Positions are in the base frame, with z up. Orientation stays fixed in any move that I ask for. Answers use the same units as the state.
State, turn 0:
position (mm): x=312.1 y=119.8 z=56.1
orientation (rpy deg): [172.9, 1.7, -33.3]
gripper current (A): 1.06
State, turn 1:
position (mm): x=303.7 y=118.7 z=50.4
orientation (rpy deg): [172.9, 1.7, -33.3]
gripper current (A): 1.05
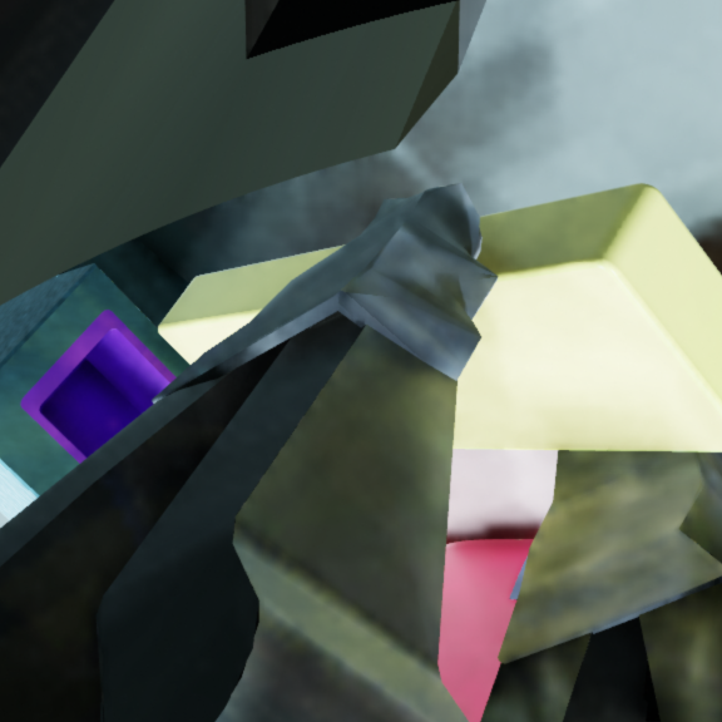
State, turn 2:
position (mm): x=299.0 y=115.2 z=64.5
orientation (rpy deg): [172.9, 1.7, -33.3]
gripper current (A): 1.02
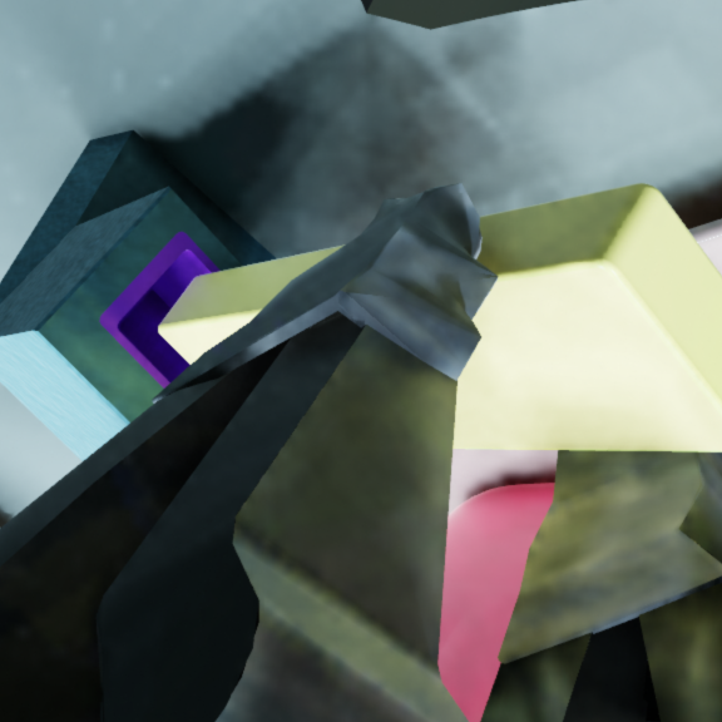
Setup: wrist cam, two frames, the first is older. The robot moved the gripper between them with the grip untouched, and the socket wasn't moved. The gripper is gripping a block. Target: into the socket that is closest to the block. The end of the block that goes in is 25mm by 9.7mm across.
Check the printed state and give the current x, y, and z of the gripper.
x=299.0 y=115.2 z=64.5
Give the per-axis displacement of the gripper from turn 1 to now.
x=-4.7 y=-3.5 z=14.1
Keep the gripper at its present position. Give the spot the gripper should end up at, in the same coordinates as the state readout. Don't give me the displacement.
x=299.0 y=115.2 z=64.5
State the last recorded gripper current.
1.02 A
